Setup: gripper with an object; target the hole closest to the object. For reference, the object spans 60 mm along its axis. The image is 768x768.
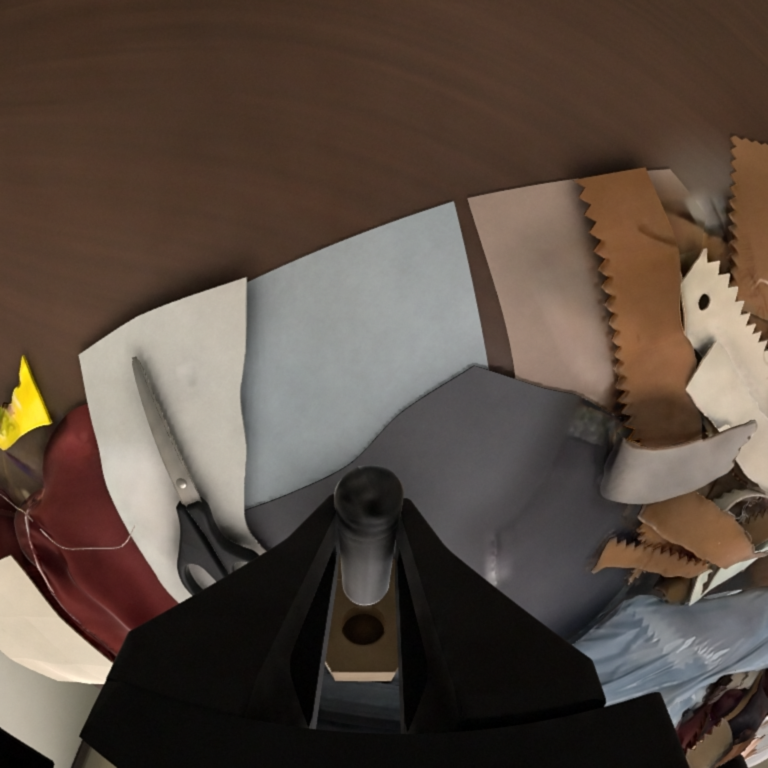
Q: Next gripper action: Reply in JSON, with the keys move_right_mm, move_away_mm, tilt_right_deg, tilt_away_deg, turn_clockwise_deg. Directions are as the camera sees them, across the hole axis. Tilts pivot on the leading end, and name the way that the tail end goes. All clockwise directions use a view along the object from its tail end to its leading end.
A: {"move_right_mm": 0.2, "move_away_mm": -4.7, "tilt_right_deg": 1, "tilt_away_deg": -4, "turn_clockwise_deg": 0}
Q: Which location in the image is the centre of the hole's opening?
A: [363, 624]
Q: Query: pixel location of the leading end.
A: [365, 589]
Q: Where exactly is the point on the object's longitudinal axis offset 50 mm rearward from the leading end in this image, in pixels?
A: [366, 509]
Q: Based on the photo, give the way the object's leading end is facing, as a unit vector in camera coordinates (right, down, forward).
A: [-0.05, 0.81, 0.58]
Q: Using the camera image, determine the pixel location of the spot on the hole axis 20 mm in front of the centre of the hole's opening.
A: [364, 610]
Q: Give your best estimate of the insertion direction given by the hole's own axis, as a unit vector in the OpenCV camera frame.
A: [-0.06, 0.78, 0.63]
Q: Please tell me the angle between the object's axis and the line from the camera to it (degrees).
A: 25°
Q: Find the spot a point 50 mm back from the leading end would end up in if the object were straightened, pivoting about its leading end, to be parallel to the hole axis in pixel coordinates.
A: [368, 519]
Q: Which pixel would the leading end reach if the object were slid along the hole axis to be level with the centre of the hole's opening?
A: [363, 614]
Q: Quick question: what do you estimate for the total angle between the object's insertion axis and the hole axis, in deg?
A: 4°
